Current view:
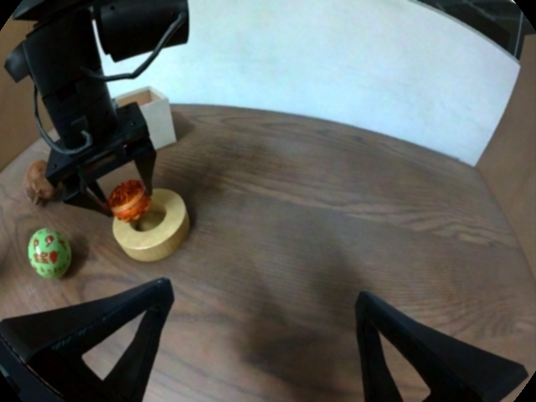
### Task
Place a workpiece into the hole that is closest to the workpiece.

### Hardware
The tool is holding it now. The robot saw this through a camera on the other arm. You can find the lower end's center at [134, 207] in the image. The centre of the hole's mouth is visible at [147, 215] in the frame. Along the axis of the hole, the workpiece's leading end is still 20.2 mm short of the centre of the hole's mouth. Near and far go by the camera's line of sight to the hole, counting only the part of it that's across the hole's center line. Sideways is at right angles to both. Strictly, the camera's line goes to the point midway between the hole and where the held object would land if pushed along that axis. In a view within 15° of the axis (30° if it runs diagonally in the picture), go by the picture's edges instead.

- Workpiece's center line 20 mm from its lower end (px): [126, 195]
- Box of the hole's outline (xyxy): [128, 200, 166, 231]
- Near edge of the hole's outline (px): [154, 228]
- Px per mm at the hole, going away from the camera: 0.5
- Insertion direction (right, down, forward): [-0.05, 0.72, 0.70]
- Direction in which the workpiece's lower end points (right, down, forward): [0.06, 0.71, 0.70]
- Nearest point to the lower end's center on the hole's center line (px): [142, 203]
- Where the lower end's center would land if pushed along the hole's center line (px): [139, 218]
